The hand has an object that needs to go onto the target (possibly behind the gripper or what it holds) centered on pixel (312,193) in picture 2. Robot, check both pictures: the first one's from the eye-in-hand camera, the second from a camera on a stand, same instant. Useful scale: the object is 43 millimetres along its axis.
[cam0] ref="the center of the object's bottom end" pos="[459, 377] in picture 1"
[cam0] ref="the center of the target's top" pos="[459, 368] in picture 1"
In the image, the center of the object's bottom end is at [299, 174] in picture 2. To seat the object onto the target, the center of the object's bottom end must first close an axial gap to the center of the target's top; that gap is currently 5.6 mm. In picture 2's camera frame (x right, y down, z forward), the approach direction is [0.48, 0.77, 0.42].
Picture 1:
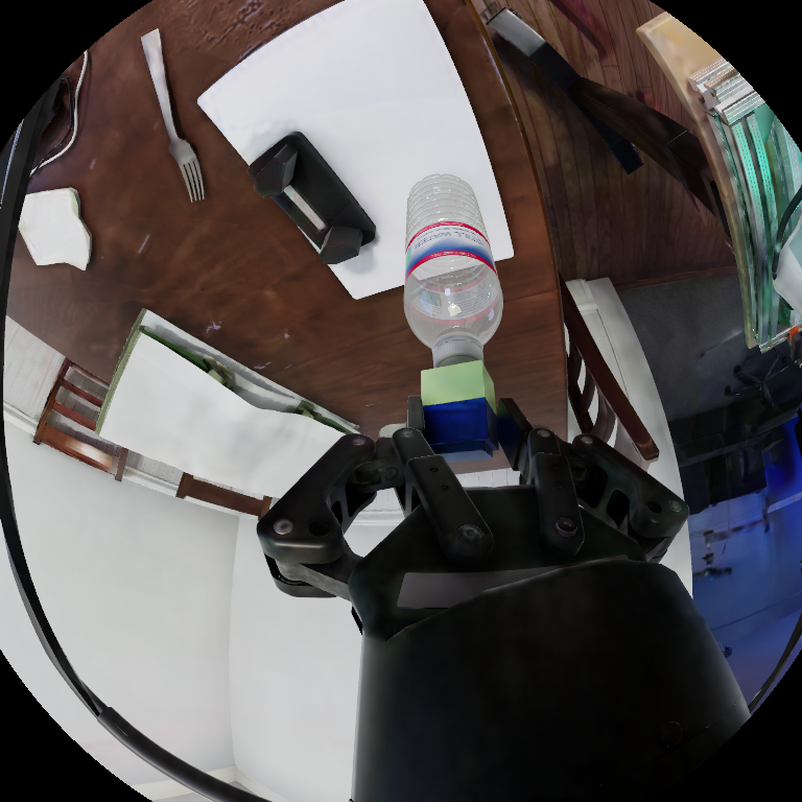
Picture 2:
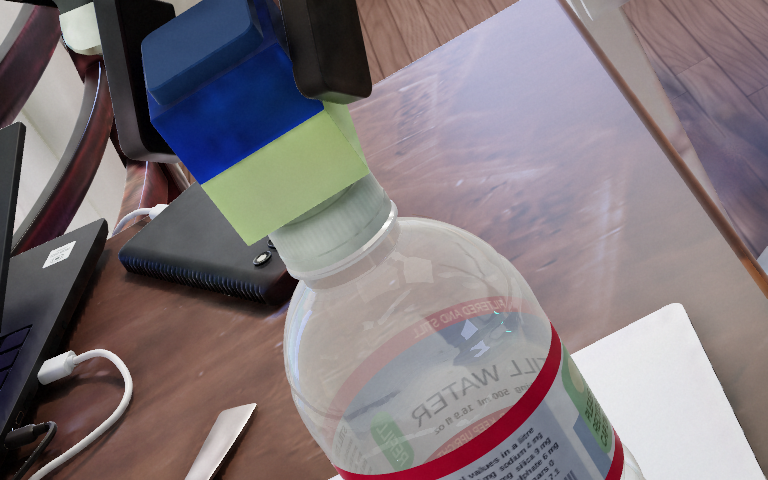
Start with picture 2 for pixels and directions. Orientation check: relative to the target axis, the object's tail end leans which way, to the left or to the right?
Left
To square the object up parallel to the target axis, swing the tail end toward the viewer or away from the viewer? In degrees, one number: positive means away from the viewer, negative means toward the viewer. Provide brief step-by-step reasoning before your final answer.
Leading end at [299, 174]
30 mm back along its center line: [227, 78]
If it were straight, that would be at [230, 68]
The difference has a component of 5.3 px toward the viewer
At about 1.41 px/mm, that's 5.3 / 1.41 = 3.8 mm
Its tail end leans asin(3.8 / 30) = 7° that way, so its leading end points away from the viewer
=> 7
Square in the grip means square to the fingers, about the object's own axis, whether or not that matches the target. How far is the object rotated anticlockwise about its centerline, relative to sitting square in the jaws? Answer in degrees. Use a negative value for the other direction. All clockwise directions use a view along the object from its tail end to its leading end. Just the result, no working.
26
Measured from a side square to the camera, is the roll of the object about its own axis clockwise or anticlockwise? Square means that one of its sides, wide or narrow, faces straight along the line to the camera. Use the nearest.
Clockwise
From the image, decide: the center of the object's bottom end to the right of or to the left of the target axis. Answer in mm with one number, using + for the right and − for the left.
-0.3
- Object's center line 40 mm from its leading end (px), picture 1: [463, 451]
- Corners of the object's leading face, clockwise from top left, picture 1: [420, 370], [481, 359], [493, 383], [441, 391]
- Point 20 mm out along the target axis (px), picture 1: [461, 400]
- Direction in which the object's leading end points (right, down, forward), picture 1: [0.01, -0.94, 0.34]
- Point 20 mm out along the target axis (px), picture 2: [268, 123]
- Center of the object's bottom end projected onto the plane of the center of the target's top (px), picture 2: [311, 194]
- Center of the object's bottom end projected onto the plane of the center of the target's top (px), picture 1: [458, 368]
